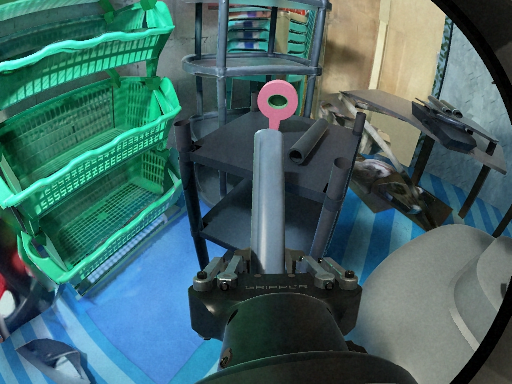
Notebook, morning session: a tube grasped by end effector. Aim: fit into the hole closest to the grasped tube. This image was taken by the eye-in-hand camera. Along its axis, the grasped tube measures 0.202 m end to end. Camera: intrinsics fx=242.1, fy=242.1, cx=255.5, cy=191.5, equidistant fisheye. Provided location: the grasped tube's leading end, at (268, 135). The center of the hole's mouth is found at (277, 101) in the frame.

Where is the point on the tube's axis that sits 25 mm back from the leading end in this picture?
(268, 152)
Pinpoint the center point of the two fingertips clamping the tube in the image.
(267, 249)
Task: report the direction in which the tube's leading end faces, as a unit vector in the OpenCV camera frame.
[0.03, -0.91, 0.41]
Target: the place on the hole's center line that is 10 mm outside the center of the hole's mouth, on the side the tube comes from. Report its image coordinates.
(277, 103)
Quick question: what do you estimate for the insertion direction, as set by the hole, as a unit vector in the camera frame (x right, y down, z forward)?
[0.14, -0.58, 0.80]
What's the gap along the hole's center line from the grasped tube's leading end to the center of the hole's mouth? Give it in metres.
Can't tell exactly when looking along the axis: probably 0.134 to 0.180 m. A side view would help.
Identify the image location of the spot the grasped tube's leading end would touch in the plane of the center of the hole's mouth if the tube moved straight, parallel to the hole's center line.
(277, 100)
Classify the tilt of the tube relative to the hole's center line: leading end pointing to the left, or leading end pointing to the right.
left
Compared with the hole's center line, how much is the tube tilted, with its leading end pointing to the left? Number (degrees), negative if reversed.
5
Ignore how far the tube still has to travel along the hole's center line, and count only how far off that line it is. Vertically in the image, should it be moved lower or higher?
Lower
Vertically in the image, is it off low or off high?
High
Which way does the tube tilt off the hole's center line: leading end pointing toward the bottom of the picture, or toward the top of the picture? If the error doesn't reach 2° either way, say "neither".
up
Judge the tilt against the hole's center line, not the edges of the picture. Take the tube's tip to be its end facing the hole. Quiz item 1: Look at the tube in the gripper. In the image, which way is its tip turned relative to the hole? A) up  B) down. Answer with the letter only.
A
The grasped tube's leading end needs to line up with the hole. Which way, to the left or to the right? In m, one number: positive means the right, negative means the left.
0.000
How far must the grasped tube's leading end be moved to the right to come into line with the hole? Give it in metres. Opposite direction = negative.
0.000
